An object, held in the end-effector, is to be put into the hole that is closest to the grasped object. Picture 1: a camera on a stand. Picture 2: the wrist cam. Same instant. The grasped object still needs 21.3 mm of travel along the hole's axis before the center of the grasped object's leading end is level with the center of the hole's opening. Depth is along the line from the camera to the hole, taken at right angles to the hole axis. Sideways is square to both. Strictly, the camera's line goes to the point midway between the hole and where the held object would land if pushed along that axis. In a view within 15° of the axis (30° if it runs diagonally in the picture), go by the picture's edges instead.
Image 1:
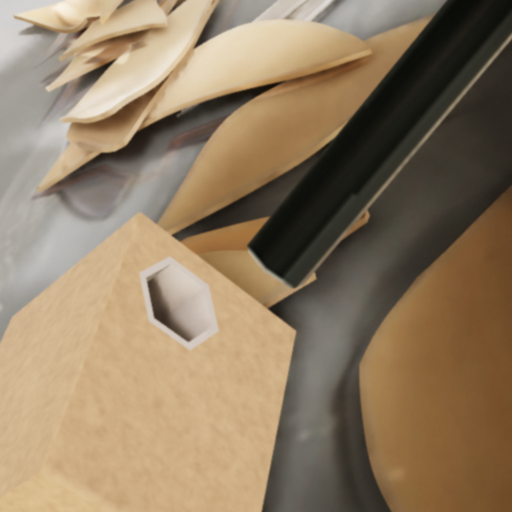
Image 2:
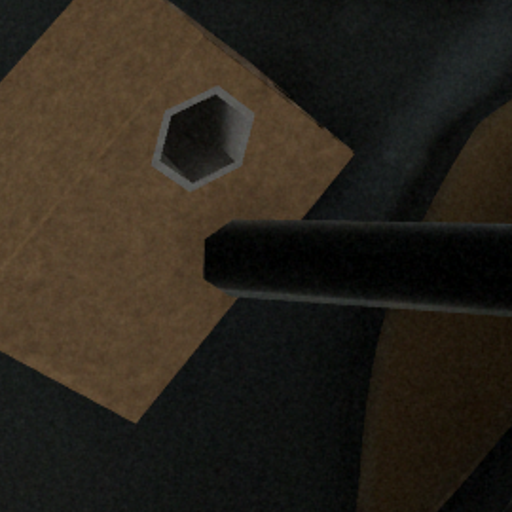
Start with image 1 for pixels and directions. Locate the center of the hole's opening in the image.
(179, 302)
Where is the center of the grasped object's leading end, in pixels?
(272, 268)
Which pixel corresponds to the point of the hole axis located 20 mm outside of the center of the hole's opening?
(276, 233)
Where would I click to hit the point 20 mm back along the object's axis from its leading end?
(377, 143)
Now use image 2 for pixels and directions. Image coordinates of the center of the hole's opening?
(203, 139)
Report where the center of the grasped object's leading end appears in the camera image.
(228, 257)
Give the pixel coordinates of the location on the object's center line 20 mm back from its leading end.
(334, 262)
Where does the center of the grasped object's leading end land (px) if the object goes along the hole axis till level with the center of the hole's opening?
(163, 186)
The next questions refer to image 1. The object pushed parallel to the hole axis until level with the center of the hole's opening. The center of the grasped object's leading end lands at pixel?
(166, 342)
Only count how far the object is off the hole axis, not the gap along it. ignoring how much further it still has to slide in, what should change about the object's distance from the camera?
make it farther
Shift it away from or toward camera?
Away
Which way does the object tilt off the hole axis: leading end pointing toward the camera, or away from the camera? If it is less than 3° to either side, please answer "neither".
toward
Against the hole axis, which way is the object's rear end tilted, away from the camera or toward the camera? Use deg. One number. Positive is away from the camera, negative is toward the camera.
20
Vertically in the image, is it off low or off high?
Low
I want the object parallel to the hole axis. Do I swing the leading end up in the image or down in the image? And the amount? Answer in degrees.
15° up
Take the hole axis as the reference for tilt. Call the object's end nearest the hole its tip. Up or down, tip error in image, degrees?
Down 15°
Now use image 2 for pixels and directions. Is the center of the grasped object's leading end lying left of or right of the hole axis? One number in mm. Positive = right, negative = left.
-7.7
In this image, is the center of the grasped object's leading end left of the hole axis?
yes
